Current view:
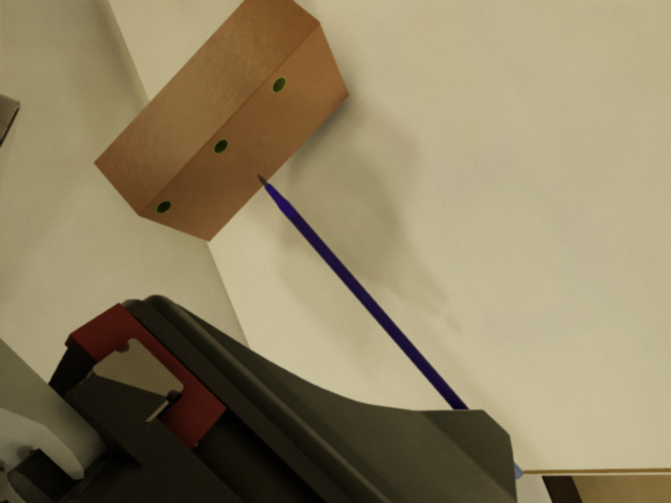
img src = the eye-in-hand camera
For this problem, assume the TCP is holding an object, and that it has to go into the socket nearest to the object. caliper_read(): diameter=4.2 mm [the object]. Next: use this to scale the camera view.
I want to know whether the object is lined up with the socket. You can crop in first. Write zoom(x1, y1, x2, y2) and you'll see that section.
zoom(200, 110, 330, 240)
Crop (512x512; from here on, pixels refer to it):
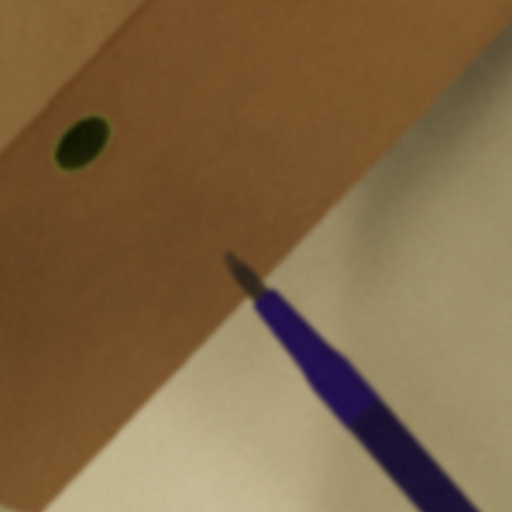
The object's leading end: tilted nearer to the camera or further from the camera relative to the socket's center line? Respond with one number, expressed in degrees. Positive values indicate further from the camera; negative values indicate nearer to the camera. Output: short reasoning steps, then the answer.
If it were straight, the object would be seen about 60° from end-on
It's seen about 70° from end-on
Its back end leans 70 - 60 = 10° further from the camera, so its leading end points nearer to the camera
Answer: -10
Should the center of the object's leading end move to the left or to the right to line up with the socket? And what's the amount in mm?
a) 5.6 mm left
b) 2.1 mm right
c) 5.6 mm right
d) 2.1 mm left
d
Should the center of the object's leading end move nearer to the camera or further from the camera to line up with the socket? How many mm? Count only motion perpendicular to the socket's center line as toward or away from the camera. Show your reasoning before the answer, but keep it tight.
Leading end at (225, 253), socket at (82, 143)
Gap along the axis ≈ 13.2 mm
Pushed straight in, it lands at (133, 162)
Its miss has a component of 49.3 px further from the camera
Scale that way ≈ 6.61 px/mm
Offset = 49.3 / 6.61 = 7.5 mm
Answer: Nearer, 7.5 mm
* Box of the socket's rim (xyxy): [55, 116, 109, 170]
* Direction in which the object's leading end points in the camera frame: [-0.65, -0.75, 0.11]
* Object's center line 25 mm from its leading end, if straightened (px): (410, 438)
